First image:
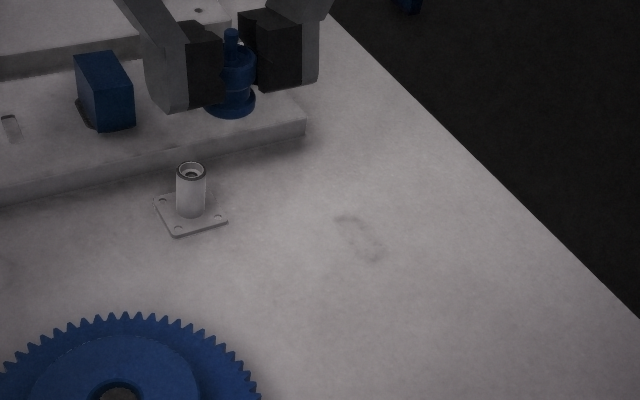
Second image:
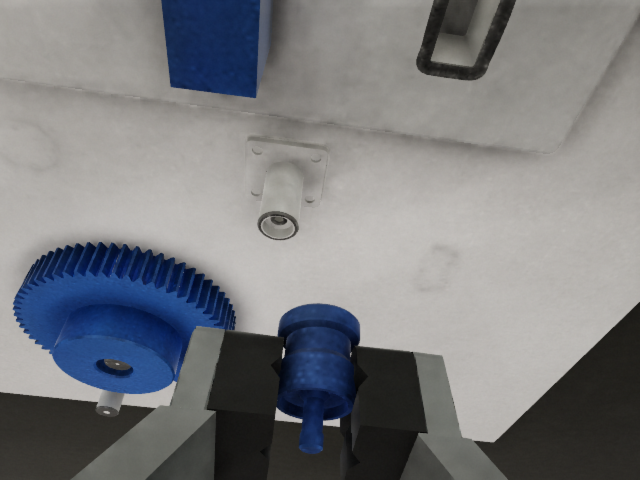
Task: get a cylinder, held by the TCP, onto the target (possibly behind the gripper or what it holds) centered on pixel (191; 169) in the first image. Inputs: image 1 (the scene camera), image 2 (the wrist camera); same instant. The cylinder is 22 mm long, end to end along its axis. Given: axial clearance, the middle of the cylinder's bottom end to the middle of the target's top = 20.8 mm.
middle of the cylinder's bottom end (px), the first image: [228, 104]
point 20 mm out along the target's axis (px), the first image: [192, 112]
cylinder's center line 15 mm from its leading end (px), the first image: [231, 56]
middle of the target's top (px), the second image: [277, 227]
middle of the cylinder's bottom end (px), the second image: [319, 324]
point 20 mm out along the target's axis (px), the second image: [265, 311]
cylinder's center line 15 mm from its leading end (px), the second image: [314, 405]
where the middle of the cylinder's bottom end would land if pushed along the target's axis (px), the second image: [325, 236]
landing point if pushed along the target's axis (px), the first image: [224, 163]
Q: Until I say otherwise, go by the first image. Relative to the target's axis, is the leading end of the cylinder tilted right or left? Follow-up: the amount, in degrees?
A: 0°
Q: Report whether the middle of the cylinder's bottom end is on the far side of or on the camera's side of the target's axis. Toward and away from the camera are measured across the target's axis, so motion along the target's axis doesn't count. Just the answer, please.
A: far side
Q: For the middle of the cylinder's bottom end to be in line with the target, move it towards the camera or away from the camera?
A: towards
